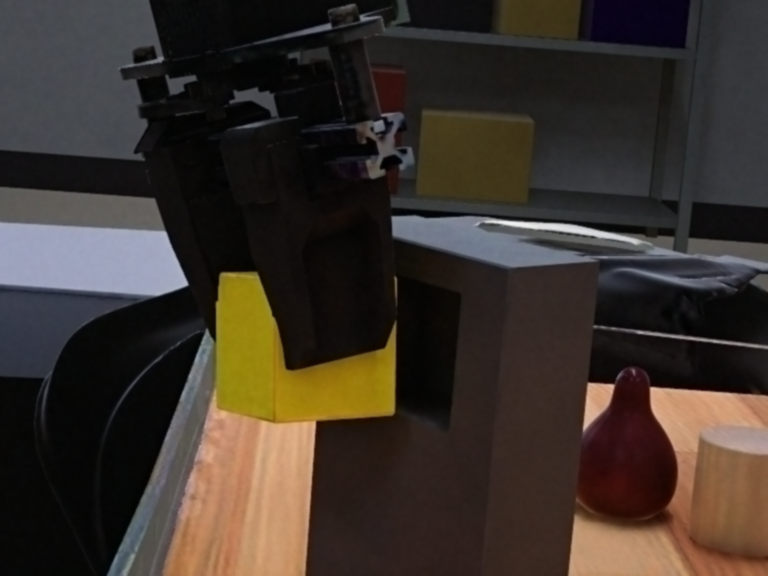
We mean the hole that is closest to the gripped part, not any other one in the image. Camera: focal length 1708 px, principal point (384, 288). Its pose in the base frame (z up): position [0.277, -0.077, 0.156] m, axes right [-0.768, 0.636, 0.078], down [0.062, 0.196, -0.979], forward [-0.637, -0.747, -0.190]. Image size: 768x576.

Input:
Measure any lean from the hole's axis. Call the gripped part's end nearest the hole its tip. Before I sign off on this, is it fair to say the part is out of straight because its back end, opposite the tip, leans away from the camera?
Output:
Yes
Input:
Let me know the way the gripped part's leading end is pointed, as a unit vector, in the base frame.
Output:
[-0.99, 0.15, -0.01]
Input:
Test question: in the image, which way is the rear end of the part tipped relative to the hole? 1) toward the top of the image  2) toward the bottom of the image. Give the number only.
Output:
1
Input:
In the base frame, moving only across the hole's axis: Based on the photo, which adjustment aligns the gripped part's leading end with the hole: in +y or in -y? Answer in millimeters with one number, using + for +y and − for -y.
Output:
+9.1
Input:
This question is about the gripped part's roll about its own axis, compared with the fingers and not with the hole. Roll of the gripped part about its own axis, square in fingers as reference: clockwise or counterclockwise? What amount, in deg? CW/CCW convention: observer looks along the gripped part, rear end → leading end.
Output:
clockwise, 1 degree
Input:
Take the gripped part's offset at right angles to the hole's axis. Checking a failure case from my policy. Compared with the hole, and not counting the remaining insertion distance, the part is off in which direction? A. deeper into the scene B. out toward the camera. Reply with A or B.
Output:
A
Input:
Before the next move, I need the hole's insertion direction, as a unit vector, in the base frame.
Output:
[-1.00, 0.00, 0.00]
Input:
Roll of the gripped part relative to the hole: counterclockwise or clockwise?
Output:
counterclockwise
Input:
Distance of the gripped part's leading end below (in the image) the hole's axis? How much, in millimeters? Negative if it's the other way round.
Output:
-2.9
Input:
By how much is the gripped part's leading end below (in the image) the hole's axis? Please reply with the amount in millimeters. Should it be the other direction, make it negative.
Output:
-2.9
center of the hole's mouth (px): (411, 348)
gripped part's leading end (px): (363, 340)
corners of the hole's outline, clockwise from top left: (374, 267), (461, 293), (449, 433), (364, 400)
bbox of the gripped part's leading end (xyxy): [330, 270, 398, 416]
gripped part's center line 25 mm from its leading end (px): (261, 345)
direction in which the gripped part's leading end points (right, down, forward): [0.85, -0.02, 0.52]
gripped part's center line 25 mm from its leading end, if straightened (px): (270, 350)
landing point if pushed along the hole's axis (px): (384, 338)
